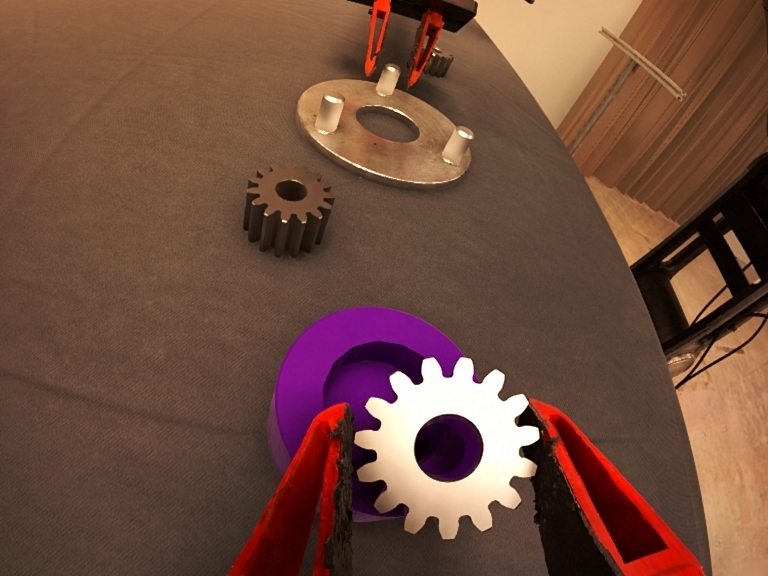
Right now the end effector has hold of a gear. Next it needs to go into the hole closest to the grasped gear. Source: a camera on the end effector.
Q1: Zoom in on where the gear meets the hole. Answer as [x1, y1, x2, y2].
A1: [140, 176, 540, 576]
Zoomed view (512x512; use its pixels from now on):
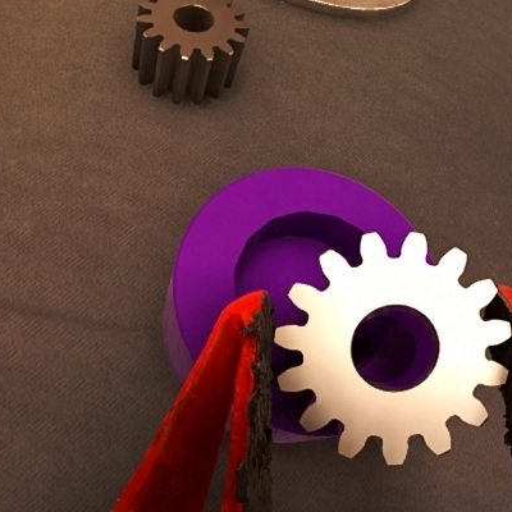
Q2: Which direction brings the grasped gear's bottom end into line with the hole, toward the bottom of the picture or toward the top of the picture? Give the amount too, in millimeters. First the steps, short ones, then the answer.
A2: Leading end at [382, 349], hole at [321, 289]
Gap along the axis ≈ 10.5 mm
Pushed straight in, it lands at [362, 359]
Its miss has a component of 66.5 px toward the bottom of the picture
Scale that way ≈ 3.94 px/mm
Offset = 66.5 / 3.94 = 16.9 mm
So: up, 16.9 mm
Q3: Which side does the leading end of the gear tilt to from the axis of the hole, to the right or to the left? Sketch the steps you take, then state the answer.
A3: Leading end at [382, 349]
20 mm back along its center line: [392, 348]
If it were straight, that would be at [429, 324]
The difference has a component of 33.8 px to the left
At about 4.73 px/mm, that's 33.8 / 4.73 = 7.1 mm
Its tail end leans asin(7.1 / 20) = 21° that way, so its leading end points to the right
So: right
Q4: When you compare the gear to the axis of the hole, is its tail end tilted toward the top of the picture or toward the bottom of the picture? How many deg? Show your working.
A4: Leading end at [382, 349]
20 mm back along its center line: [392, 348]
If it were straight, that would be at [429, 324]
The difference has a component of 22.6 px toward the bottom of the picture
At about 5.14 px/mm, that's 22.6 / 5.14 = 4.4 mm
Its tail end leans asin(4.4 / 20) = 13° that way, so its leading end points toward the top of the picture
So: down, 13°
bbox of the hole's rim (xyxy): [234, 211, 399, 375]
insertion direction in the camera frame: [-0.32, 0.56, 0.76]
